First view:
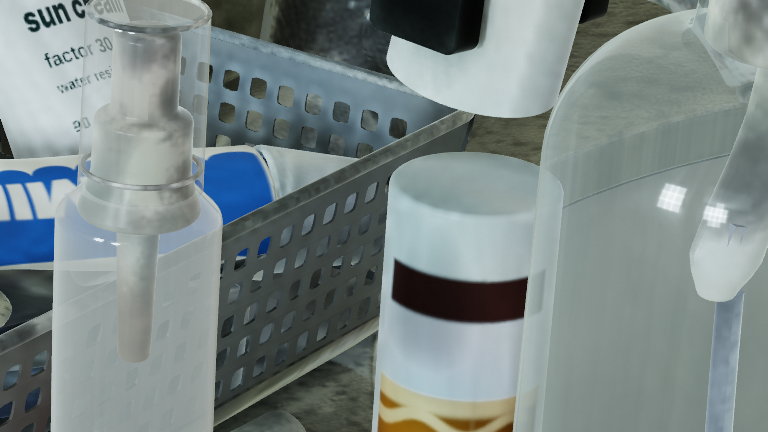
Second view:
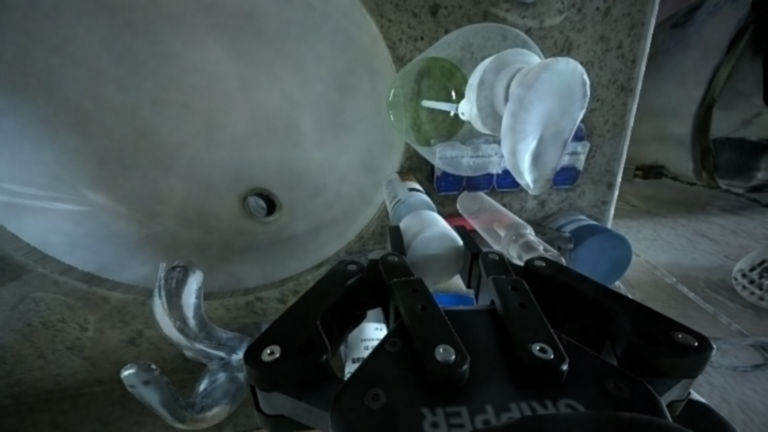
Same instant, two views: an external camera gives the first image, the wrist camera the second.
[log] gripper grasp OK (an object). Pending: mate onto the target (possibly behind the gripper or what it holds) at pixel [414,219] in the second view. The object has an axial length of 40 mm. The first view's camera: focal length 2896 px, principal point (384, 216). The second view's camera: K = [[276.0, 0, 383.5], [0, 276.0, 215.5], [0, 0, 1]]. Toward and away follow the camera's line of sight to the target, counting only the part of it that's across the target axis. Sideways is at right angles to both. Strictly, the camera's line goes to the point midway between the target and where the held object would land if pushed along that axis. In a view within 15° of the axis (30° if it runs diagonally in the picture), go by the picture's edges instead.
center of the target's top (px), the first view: (478, 181)
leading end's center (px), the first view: (472, 77)
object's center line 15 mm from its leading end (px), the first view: (490, 7)
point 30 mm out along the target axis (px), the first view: (490, 36)
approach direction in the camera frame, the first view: [-0.07, 0.92, 0.38]
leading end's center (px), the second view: (422, 235)
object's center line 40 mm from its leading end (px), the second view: (434, 257)
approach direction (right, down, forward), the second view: [-0.08, -0.38, 0.92]
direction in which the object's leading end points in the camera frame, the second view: [-0.02, -0.23, 0.97]
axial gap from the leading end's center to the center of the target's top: 21 mm
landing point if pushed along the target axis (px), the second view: (416, 222)
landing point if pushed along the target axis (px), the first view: (464, 179)

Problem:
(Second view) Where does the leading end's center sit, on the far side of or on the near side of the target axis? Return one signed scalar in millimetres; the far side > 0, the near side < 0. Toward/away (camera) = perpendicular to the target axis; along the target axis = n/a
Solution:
3

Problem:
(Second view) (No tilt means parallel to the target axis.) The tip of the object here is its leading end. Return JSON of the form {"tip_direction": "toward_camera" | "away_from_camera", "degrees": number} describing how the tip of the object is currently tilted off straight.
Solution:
{"tip_direction": "away_from_camera", "degrees": 10}

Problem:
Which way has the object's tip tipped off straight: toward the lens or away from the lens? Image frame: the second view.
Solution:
Away from the lens, by 10°.
